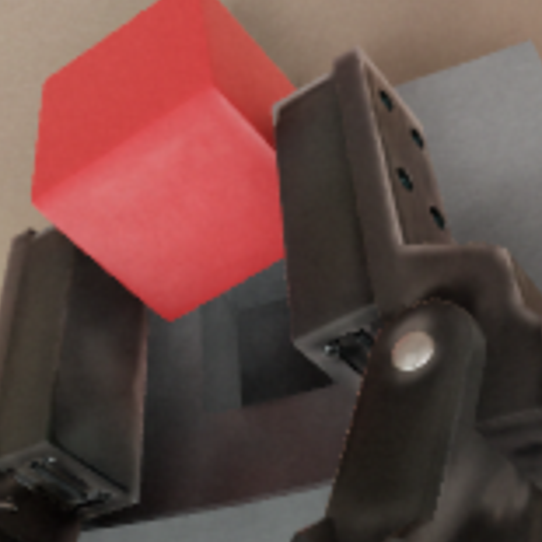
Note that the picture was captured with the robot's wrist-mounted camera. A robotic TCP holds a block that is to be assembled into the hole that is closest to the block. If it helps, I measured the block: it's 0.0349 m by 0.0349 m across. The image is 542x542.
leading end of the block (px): (243, 209)
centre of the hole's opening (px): (305, 299)
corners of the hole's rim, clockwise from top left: (198, 247), (394, 190), (434, 357), (203, 415)
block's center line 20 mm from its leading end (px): (172, 139)
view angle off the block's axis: 55°
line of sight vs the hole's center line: 40°
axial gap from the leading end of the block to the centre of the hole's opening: 9.9 mm
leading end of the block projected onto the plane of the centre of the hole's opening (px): (261, 244)
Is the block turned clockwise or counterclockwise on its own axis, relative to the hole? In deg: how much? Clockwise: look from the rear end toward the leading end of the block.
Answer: 5° counterclockwise
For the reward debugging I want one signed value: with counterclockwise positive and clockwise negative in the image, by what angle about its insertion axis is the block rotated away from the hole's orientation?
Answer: 5°
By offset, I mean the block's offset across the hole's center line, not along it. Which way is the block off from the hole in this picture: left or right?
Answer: left
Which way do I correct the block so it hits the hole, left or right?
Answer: right
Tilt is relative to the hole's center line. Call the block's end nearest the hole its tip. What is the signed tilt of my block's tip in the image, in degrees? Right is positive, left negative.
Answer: 15°
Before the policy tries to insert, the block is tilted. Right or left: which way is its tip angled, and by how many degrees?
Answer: Right, 15 degrees
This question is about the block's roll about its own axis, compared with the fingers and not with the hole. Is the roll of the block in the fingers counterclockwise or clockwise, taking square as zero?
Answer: counterclockwise
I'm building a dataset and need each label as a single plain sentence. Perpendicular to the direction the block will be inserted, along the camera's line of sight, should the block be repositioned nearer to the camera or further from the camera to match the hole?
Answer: It should be repositioned nearer to the camera.
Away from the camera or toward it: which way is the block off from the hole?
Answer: away
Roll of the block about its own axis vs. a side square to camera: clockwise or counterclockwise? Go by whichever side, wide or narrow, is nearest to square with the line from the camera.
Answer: clockwise
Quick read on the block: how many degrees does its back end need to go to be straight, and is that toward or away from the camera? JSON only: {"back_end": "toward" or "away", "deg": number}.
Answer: {"back_end": "toward", "deg": 7}
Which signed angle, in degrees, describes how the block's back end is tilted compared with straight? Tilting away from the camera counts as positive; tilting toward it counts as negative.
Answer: +7°
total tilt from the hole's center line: 16°
